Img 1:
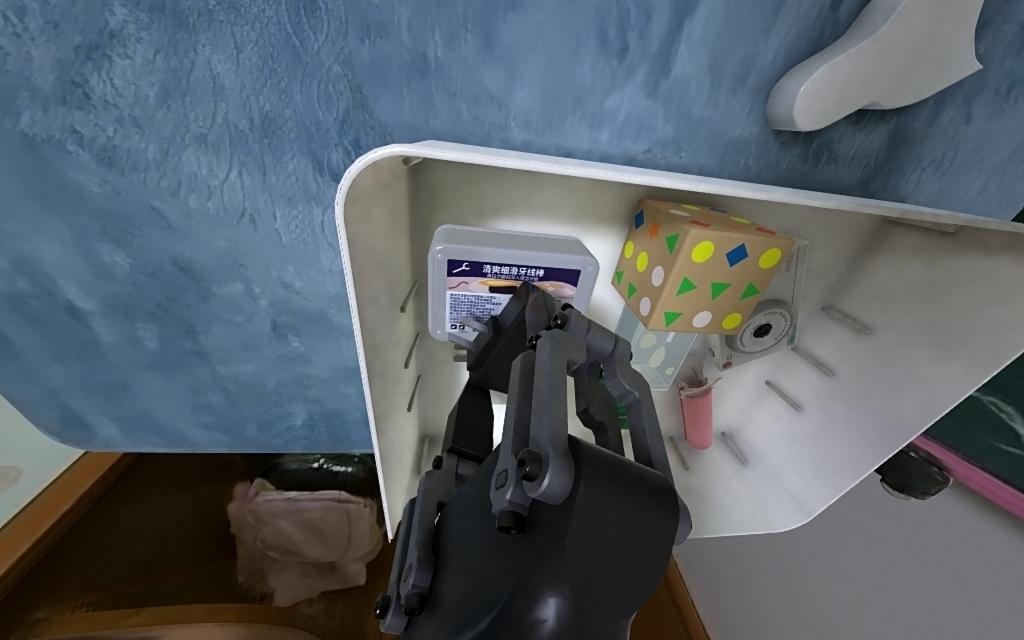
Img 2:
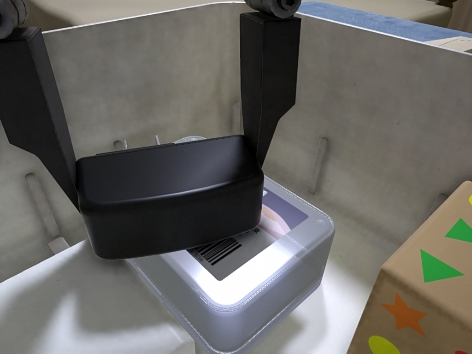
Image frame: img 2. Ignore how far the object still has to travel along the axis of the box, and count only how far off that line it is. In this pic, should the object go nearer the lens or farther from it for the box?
Farther
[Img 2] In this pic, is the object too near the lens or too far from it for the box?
Too near
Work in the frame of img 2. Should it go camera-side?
No.
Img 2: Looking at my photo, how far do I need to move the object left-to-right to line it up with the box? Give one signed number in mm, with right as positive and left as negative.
+11 mm
